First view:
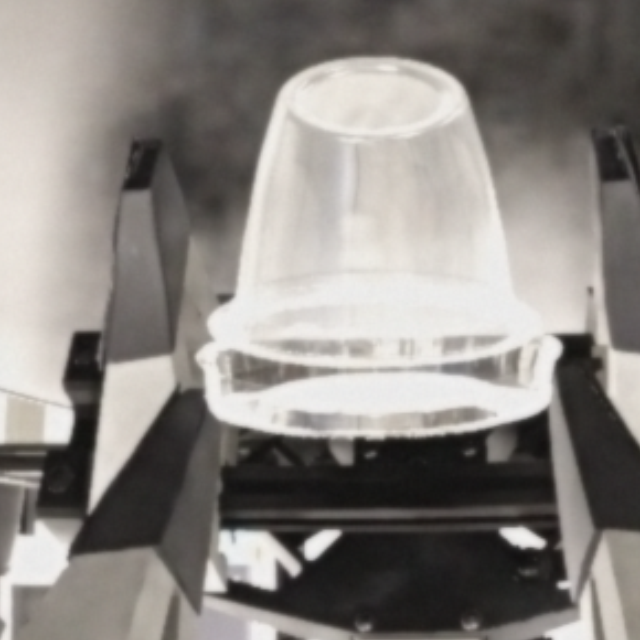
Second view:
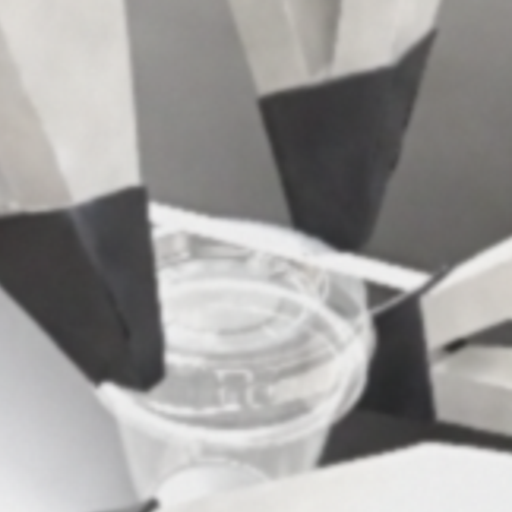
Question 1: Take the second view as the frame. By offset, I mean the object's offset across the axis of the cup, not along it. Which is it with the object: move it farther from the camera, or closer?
Move it closer to the camera, 2.0 mm.
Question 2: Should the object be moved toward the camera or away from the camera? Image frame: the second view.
toward the camera
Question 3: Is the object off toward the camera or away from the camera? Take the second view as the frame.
away from the camera
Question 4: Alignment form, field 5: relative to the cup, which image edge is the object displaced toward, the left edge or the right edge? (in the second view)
Left edge
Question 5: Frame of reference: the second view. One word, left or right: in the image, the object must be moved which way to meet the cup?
right
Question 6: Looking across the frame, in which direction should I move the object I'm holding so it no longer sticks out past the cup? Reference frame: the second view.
To the right.
